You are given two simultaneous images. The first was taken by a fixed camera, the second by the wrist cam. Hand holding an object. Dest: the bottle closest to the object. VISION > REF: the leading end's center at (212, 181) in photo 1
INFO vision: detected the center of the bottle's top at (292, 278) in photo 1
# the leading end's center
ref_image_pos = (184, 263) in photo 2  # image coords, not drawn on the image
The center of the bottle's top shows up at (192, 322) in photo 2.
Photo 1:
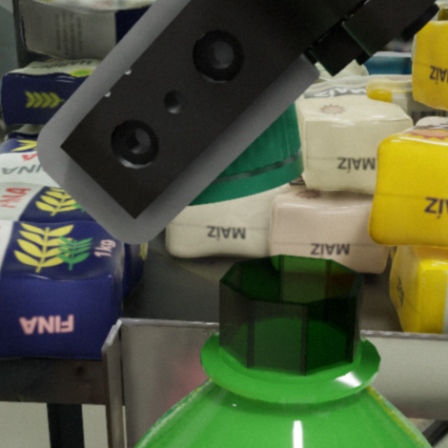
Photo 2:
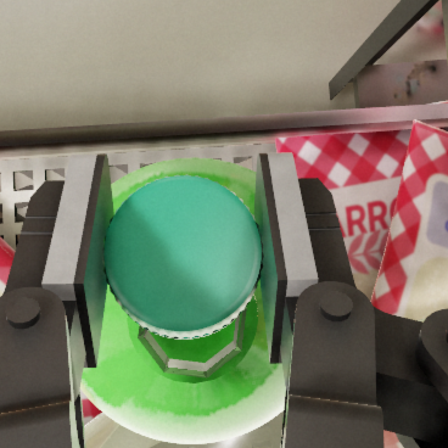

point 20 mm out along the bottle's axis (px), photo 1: (296, 166)
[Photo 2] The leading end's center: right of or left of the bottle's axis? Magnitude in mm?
left, 1.6 mm
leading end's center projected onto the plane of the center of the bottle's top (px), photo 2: (185, 261)
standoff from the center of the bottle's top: 17.2 mm
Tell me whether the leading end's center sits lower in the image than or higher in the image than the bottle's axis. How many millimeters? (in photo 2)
higher, 14.2 mm
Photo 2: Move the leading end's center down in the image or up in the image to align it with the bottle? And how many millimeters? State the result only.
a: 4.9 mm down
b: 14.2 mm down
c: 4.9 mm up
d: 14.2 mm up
b
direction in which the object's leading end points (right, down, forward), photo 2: [-0.05, 0.23, 0.97]
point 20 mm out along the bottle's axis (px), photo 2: (191, 333)
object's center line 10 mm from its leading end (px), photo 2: (183, 256)
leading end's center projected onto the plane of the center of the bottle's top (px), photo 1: (212, 276)
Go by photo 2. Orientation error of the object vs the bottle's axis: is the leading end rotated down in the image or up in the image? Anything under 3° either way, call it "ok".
down
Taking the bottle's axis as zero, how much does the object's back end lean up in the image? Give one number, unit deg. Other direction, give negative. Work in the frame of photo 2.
9.2
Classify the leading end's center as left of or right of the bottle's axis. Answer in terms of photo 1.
left
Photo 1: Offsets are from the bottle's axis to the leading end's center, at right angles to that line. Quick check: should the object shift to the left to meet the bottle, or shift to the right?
It should shift to the right.
